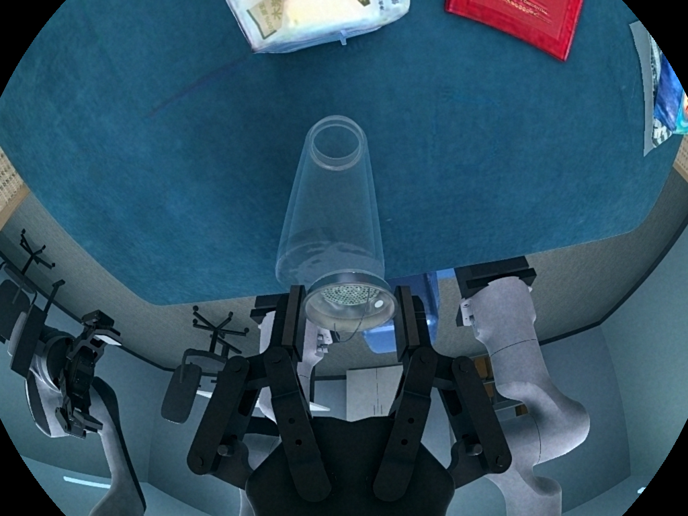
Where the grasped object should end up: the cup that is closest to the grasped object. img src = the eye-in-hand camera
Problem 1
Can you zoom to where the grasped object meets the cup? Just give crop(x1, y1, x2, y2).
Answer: crop(230, 150, 520, 440)
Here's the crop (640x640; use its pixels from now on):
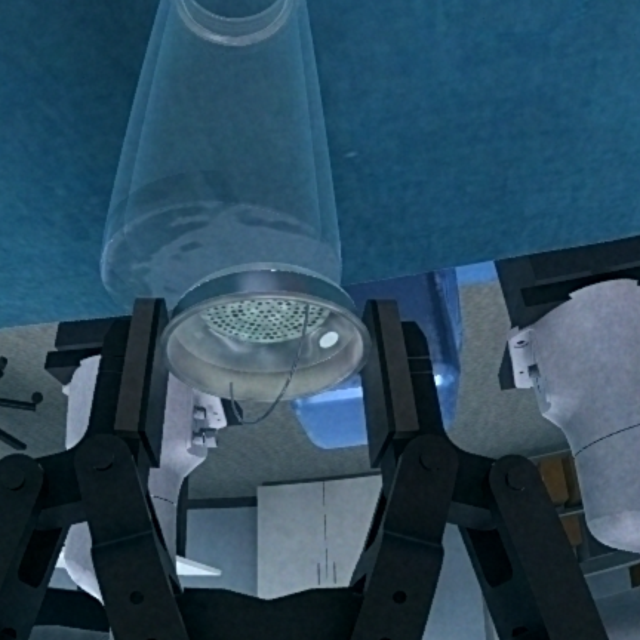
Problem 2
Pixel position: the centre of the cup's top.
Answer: [219, 283]
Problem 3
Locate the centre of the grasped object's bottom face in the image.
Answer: [264, 306]
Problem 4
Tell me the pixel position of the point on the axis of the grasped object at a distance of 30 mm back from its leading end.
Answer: [265, 412]
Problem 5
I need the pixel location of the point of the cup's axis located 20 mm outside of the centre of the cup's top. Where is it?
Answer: [217, 348]
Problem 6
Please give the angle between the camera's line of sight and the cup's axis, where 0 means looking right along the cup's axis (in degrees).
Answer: 56°
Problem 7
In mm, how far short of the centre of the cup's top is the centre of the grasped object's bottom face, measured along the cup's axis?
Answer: 9.6 mm
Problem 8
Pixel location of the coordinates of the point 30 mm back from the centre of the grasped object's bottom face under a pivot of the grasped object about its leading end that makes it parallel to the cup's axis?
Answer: [266, 415]
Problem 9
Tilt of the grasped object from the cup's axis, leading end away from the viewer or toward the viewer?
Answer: away
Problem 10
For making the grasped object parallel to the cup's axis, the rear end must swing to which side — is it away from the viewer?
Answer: yes
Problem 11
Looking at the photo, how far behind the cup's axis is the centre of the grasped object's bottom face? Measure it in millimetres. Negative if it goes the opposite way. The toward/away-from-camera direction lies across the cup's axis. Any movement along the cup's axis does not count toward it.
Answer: -3.9
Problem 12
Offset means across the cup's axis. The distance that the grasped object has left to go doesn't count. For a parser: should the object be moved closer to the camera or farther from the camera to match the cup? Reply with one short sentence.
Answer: It should be moved farther from the camera.
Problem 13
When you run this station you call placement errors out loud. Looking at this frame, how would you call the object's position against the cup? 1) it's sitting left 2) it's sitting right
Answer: 2
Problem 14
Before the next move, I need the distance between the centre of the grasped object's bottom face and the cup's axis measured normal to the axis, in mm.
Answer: 12.5 mm
